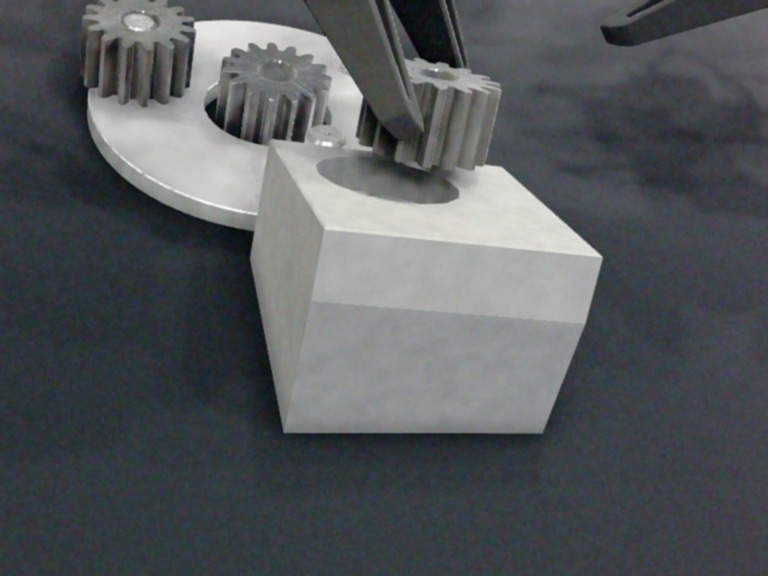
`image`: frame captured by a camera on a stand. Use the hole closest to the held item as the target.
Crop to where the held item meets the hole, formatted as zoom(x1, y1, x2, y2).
zoom(290, 0, 610, 320)
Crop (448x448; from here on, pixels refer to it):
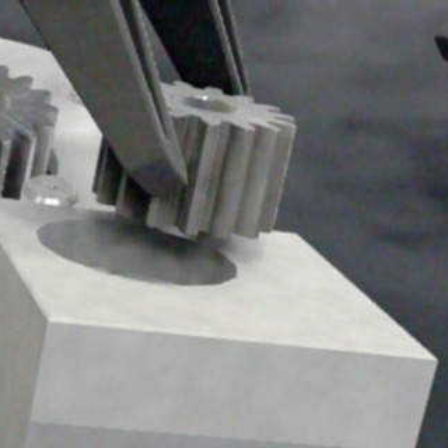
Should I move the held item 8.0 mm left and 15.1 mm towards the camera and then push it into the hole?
Yes. It's already straight, so go ahead.
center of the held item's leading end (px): [182, 210]
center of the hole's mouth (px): [137, 251]
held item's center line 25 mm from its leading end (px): [204, 103]
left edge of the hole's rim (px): [36, 231]
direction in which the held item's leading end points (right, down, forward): [-0.19, 0.92, 0.35]
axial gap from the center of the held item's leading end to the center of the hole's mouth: 7.6 mm
